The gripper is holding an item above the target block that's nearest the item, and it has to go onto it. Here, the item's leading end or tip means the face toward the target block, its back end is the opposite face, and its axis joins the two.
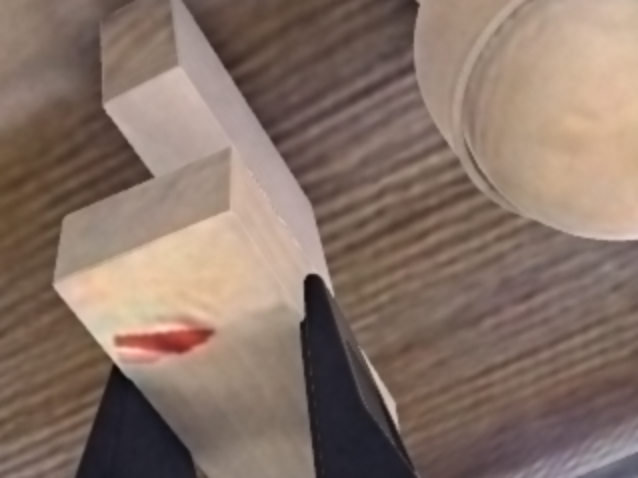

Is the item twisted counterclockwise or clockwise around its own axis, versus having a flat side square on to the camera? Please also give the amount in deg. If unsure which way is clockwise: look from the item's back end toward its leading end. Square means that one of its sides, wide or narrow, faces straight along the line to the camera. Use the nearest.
27° counterclockwise
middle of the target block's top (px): [227, 210]
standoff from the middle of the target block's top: 28.0 mm
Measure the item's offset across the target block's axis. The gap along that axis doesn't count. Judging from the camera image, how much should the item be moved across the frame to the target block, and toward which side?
0.7 mm toward the right
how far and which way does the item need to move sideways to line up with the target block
0.7 mm right
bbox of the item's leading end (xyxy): [55, 143, 396, 449]
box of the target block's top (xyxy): [99, 65, 338, 332]
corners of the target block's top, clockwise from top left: [99, 107], [183, 65], [338, 300], [265, 332]
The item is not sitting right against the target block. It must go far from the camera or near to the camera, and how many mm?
Far from the camera, by 1.7 mm.
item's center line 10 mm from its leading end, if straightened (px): [244, 359]
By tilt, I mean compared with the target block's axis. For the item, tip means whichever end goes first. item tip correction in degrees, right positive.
-6
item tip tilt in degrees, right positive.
6
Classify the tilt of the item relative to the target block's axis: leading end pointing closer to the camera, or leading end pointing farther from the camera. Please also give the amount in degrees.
1° closer
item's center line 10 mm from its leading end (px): [237, 361]
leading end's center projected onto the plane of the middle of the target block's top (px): [222, 203]
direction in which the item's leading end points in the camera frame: [0.00, -0.64, 0.77]
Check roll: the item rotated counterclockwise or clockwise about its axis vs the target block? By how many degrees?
1° clockwise
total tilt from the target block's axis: 6°
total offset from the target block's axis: 1.8 mm
